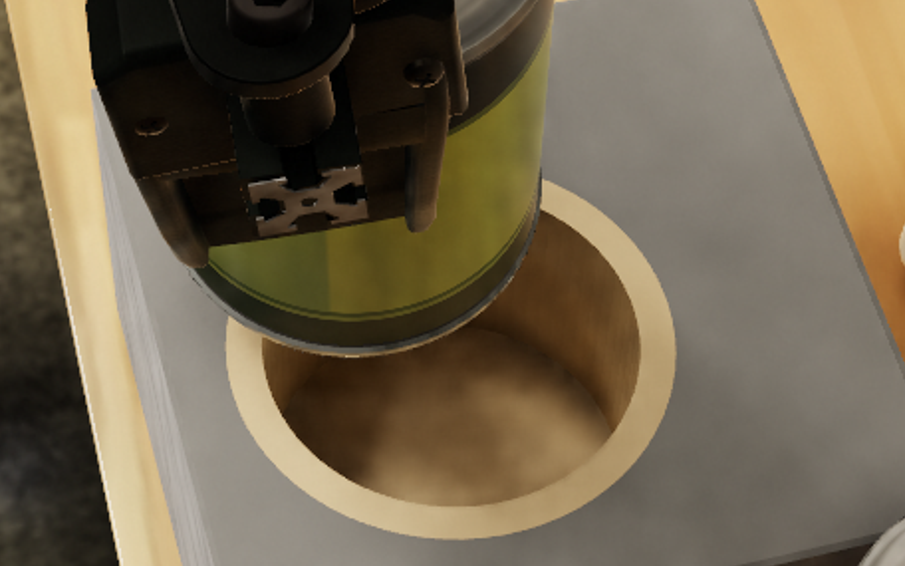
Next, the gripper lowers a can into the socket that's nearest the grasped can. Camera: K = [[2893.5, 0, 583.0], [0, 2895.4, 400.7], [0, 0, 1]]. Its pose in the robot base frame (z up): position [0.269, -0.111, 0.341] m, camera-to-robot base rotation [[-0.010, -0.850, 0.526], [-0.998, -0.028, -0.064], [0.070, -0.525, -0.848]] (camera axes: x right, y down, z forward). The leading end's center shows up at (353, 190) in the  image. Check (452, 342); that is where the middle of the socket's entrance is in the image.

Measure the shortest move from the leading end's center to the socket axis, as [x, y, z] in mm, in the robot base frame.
[-10.0, -12.1, 0.0]

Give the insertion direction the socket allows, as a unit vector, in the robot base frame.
[0.00, 0.00, -1.00]

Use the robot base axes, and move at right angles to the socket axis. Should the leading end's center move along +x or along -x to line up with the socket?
-x

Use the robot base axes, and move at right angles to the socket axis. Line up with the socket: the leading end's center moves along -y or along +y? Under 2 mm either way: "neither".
-y

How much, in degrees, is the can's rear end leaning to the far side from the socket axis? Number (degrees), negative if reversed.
-7

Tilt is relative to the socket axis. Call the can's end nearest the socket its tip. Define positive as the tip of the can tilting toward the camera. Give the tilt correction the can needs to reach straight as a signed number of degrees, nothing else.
7

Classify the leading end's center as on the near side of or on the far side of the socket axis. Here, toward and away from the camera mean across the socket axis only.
Far side

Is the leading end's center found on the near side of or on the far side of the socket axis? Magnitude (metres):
Far side, 0.0100 m

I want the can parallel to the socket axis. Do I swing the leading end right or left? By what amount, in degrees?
Left, 1°

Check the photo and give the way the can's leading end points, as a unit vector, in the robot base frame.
[0.13, -0.01, -0.99]

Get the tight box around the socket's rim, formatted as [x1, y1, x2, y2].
[261, 188, 640, 507]

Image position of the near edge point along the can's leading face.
(347, 360)

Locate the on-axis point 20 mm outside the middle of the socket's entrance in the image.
(457, 246)

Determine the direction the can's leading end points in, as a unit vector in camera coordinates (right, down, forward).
[-0.06, 0.41, 0.91]

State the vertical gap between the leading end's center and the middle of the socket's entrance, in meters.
0.0163 m

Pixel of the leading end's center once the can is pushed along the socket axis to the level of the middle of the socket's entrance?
(353, 269)

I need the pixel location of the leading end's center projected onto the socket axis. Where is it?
(456, 265)

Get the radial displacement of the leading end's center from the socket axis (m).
0.0157 m
